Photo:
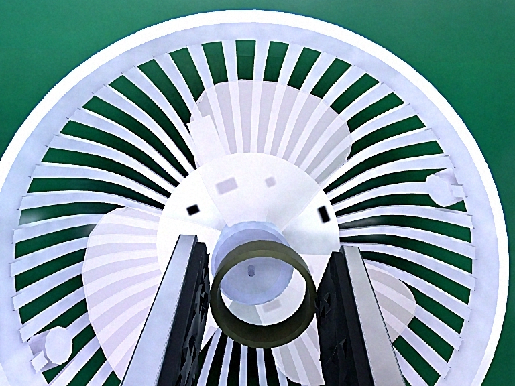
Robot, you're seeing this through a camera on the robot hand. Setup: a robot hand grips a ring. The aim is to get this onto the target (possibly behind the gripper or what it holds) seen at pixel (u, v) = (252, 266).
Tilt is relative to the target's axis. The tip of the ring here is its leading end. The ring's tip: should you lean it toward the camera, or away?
away
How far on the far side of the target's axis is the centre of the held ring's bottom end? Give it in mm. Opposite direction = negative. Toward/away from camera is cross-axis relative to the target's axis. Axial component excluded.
-0.1
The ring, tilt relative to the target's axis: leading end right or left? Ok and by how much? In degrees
4° right
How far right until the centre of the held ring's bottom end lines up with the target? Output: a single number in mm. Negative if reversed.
-2.3
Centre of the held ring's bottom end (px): (262, 286)
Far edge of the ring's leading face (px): (268, 330)
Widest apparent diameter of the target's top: 81 px
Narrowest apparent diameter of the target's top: 79 px
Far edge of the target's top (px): (258, 305)
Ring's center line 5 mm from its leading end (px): (263, 296)
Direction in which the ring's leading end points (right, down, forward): [0.01, -0.18, 0.98]
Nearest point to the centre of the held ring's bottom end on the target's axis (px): (255, 288)
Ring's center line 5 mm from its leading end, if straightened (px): (264, 294)
